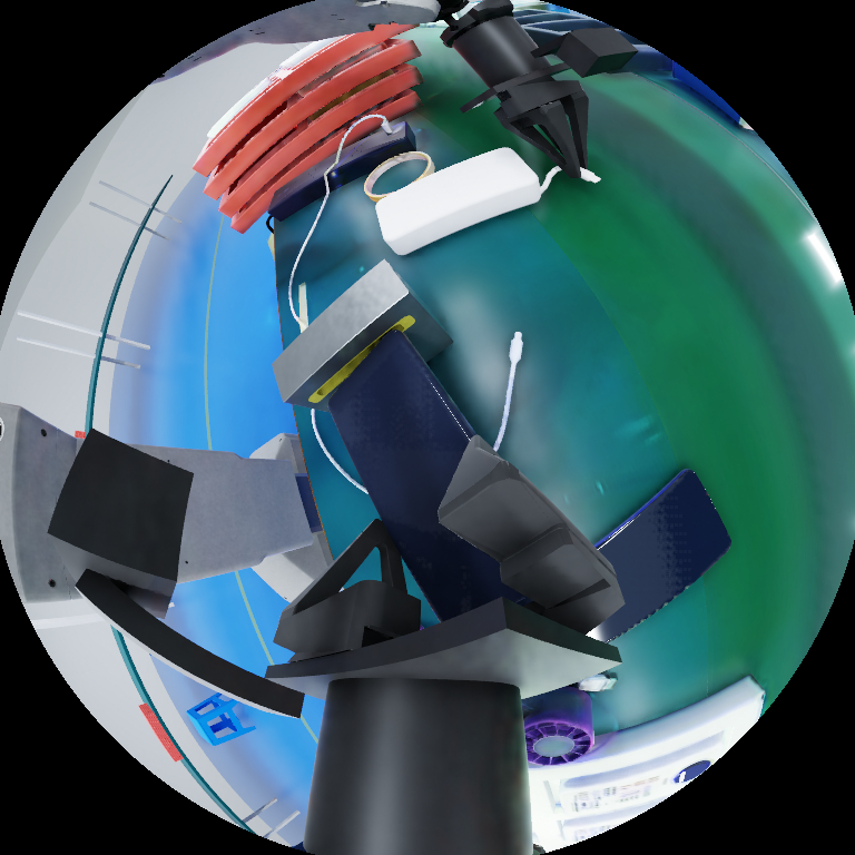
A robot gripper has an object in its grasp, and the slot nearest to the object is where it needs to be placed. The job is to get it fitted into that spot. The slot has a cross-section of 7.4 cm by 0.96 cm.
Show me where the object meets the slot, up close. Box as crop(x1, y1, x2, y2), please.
crop(150, 200, 630, 680)
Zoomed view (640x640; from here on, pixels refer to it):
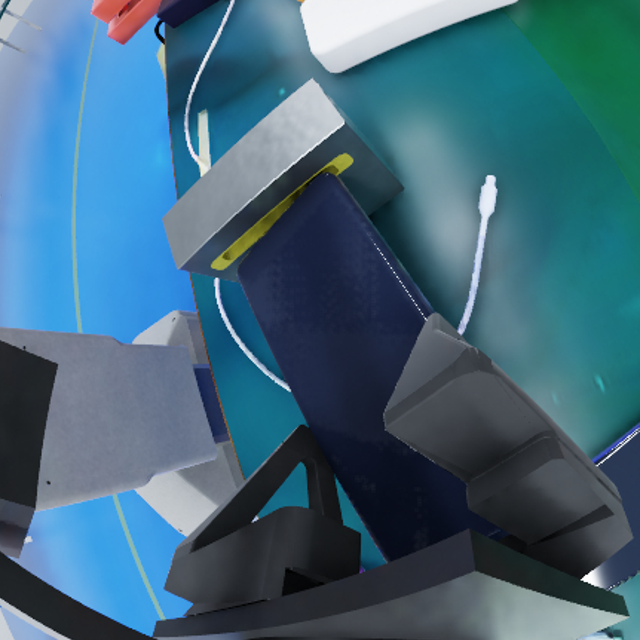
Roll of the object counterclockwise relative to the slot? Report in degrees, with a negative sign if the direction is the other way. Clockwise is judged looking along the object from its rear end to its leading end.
+7
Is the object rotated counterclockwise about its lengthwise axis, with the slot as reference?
Yes
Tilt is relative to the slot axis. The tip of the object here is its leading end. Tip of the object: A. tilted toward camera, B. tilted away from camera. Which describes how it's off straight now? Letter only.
B
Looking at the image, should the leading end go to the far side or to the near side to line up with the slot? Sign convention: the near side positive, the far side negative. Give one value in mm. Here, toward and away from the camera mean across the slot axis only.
+2.9
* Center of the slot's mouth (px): (276, 215)
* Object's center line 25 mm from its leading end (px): (301, 259)
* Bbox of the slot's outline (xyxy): [223, 166, 337, 259]
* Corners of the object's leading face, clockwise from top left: (321, 168), (331, 175), (246, 268), (234, 266)
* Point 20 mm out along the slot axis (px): (292, 247)
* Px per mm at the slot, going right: 2.1
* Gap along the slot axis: 2.7 mm
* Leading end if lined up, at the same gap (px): (278, 219)
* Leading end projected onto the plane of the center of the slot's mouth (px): (278, 217)
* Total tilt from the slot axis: 6 degrees
